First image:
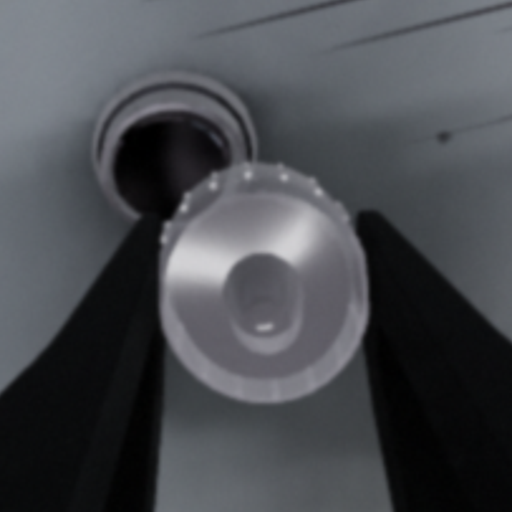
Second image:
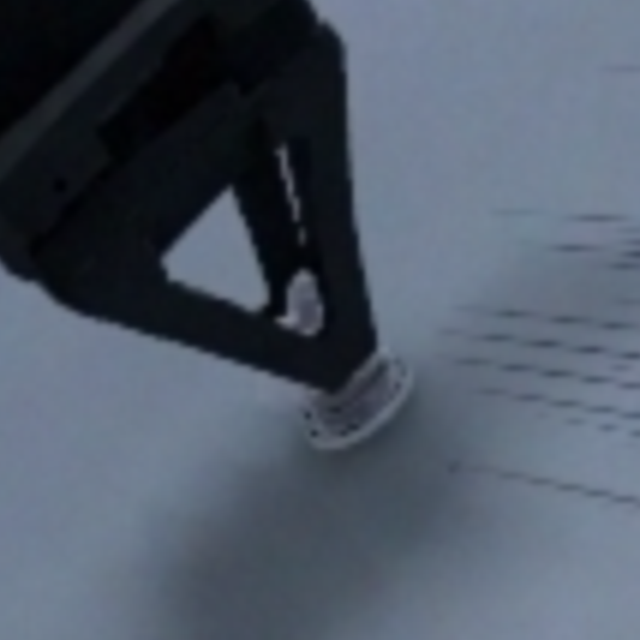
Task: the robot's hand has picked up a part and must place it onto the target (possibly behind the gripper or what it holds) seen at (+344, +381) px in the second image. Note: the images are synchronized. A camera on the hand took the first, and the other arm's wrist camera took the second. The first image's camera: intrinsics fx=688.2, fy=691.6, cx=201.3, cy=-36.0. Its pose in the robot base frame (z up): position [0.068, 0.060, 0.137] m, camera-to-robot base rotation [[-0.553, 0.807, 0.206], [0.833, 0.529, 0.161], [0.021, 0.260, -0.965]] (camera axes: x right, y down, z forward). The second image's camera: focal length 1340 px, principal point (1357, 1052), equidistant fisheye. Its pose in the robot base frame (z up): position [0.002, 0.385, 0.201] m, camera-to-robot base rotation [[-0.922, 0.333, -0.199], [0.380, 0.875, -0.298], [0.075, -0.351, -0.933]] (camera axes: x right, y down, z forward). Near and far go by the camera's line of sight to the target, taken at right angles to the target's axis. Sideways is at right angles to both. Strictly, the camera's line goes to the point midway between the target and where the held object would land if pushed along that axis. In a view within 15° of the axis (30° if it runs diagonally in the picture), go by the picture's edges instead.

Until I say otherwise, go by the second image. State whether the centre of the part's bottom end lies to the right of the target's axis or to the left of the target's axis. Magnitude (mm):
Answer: 4.4 mm left
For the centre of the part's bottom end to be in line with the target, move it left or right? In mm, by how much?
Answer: 4.4 mm right
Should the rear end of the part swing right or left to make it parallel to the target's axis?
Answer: left
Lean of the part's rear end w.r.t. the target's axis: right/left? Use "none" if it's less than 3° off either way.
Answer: right
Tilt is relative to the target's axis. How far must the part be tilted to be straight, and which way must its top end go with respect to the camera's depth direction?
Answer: 8 degrees, top end toward the camera
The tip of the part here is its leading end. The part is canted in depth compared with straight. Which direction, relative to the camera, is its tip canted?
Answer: Toward the camera
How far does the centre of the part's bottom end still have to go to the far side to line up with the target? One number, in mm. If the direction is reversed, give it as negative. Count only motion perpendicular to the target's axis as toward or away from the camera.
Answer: +15.0
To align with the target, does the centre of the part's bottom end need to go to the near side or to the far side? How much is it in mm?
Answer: 15.0 mm to the far side
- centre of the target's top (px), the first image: (170, 172)
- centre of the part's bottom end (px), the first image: (259, 263)
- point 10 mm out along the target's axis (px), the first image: (168, 208)
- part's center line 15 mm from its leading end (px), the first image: (263, 300)
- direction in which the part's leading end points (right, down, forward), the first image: [0.04, 0.10, 0.99]
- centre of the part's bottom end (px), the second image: (318, 374)
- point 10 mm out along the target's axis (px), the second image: (326, 352)
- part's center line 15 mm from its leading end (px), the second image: (308, 313)
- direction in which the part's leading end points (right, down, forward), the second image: [-0.22, 0.63, 0.74]
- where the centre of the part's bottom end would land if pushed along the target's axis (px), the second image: (344, 416)
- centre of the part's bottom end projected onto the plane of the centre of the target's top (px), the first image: (250, 208)
